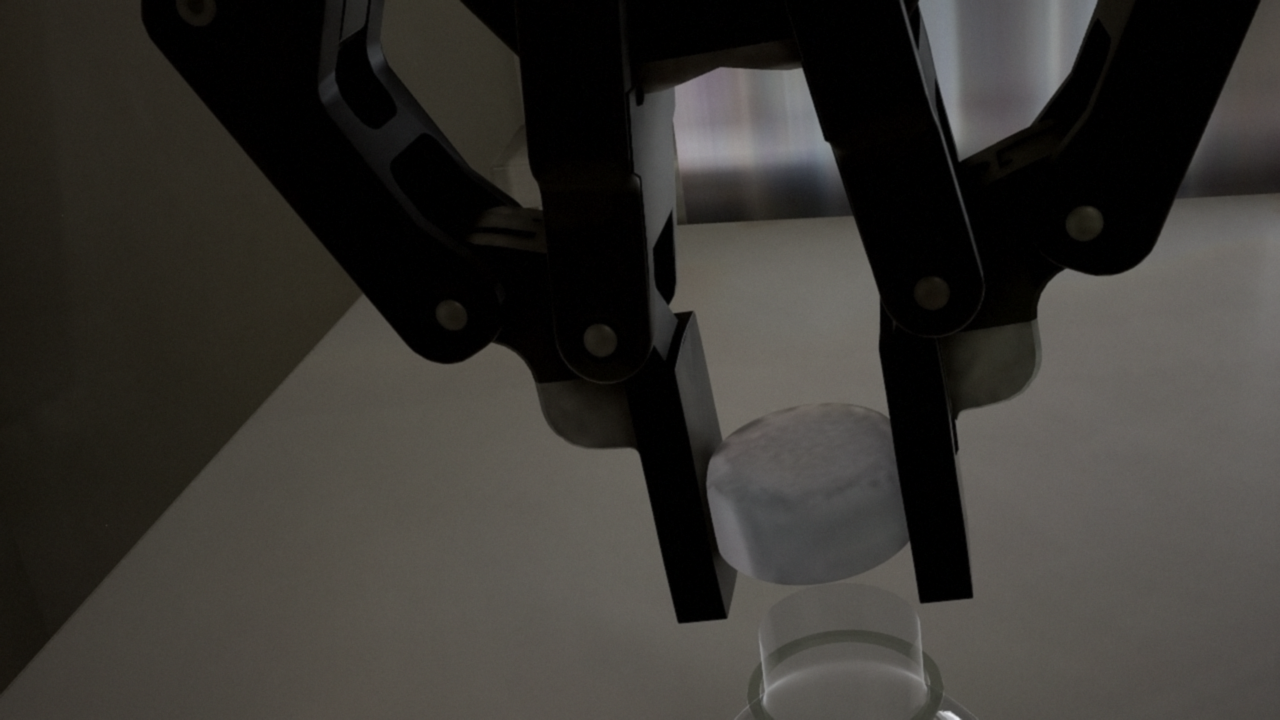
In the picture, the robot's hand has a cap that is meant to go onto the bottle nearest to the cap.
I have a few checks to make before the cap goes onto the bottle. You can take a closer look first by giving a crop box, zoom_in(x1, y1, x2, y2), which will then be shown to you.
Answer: zoom_in(640, 330, 1010, 700)
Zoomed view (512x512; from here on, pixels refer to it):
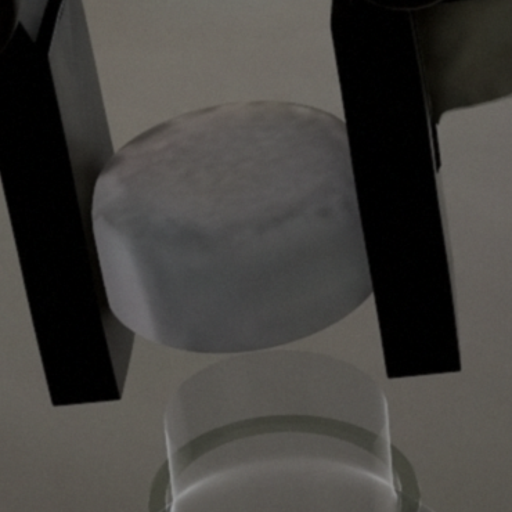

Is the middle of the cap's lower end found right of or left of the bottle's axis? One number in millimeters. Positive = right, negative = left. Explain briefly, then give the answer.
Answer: Leading end at [247, 267], bottle at [275, 411]
Gap along the axis ≈ 16.0 mm
Pushed straight on, it lands at [260, 403]
Its miss has a component of 13.6 px left
Scale that way ≈ 9.96 px/mm
Offset = 13.6 / 9.96 = 1.4 mm
Answer: -1.4

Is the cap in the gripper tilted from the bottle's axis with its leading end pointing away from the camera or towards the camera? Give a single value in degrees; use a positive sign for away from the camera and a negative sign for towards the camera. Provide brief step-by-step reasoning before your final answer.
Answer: If it were straight, the cap would be seen about 59° from end-on
It's seen about 56° from end-on
Its rear end leans 59 - 56 = 3° towards the camera, so its leading end points away from the camera
Answer: 3

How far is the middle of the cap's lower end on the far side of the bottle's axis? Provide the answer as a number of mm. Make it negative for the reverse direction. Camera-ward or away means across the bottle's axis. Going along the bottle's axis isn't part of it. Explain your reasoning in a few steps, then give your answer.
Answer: Leading end at [247, 267], bottle at [275, 411]
Gap along the axis ≈ 16.0 mm
Pushed straight on, it lands at [260, 403]
Its miss has a component of 9.6 px away from the camera
Scale that way ≈ 5.75 px/mm
Offset = 9.6 / 5.75 = 1.7 mm
Answer: 1.7

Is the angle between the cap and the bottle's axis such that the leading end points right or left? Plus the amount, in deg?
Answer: right, 5 degrees

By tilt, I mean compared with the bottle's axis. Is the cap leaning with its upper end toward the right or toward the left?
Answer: Its upper end is leaning toward the left.

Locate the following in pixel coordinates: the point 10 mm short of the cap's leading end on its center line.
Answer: [229, 182]

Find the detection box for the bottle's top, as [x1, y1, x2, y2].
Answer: [163, 349, 387, 479]

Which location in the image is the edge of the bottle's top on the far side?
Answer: [268, 349]

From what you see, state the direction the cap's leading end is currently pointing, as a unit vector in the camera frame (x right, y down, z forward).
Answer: [0.22, 0.87, 0.45]

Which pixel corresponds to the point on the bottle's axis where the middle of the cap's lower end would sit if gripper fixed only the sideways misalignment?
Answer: [262, 275]

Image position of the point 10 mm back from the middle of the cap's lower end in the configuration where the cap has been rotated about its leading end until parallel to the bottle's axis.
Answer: [239, 178]
